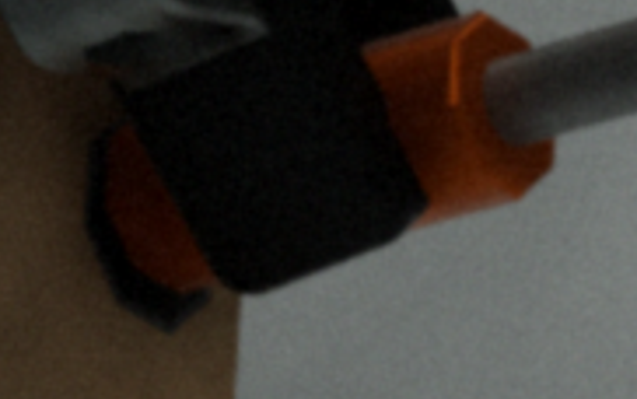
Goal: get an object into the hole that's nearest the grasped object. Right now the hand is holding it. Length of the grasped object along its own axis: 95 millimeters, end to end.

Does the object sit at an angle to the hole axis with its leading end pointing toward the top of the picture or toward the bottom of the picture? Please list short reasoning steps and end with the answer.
Leading end at (153, 204)
50 mm back along its center line: (601, 75)
If it were straight, that would be at (611, 92)
The difference has a component of 18.4 px toward the top of the picture
At about 11.43 px/mm, that's 18.4 / 11.43 = 1.6 mm
Its tail end leans asin(1.6 / 50) = 2° that way, so its leading end points toward the bottom of the picture
Answer: Down

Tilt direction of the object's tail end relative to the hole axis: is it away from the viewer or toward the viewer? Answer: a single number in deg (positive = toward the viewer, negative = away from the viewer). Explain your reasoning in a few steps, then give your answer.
Leading end at (153, 204)
50 mm back along its center line: (601, 75)
If it were straight, that would be at (611, 92)
The difference has a component of 4.8 px toward the viewer
At about 5.84 px/mm, that's 4.8 / 5.84 = 0.8 mm
Its tail end leans asin(0.8 / 50) = 1° that way, so its leading end points away from the viewer
Answer: 1

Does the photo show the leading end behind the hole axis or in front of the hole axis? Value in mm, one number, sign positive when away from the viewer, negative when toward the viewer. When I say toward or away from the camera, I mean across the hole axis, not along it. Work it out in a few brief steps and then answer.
Leading end at (153, 204), hole at (150, 222)
Gap along the axis ≈ 2.2 mm
Pushed straight in, it lands at (134, 209)
Its miss has a component of 12.1 px toward the viewer
Scale that way ≈ 6.19 px/mm
Offset = 12.1 / 6.19 = 2.0 mm
Answer: -2.0

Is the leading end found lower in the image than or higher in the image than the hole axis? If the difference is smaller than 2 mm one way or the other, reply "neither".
neither
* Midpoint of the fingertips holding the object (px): (371, 214)
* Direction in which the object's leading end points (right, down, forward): [-0.79, 0.23, 0.57]
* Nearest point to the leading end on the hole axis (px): (169, 217)
